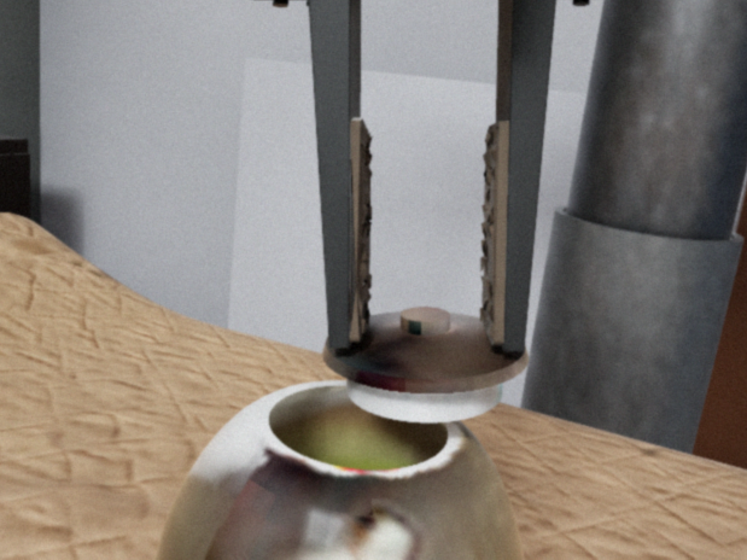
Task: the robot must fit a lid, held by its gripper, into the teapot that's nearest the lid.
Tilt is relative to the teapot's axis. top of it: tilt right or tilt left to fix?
right
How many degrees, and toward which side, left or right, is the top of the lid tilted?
6.3 degrees, left
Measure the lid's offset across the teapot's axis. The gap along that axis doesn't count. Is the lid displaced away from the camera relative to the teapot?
Yes
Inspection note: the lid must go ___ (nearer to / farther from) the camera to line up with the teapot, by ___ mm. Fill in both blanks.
Nearer to, 7.1 mm
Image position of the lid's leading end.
(423, 387)
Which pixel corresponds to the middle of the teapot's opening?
(358, 422)
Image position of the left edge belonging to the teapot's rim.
(270, 410)
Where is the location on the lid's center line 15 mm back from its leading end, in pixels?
(425, 324)
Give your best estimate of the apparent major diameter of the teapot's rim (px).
181 px
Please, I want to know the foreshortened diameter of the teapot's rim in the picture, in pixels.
83 px
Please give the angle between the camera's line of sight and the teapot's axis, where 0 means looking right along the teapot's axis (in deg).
63.7°
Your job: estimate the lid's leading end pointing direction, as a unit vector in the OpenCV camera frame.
[0.00, 0.97, 0.24]
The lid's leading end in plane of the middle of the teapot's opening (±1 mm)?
No
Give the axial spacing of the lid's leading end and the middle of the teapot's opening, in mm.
7.3 mm
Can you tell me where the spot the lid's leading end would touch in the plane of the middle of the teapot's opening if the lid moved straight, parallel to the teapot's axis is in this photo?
(419, 416)
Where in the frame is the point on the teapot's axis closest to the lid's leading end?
(362, 392)
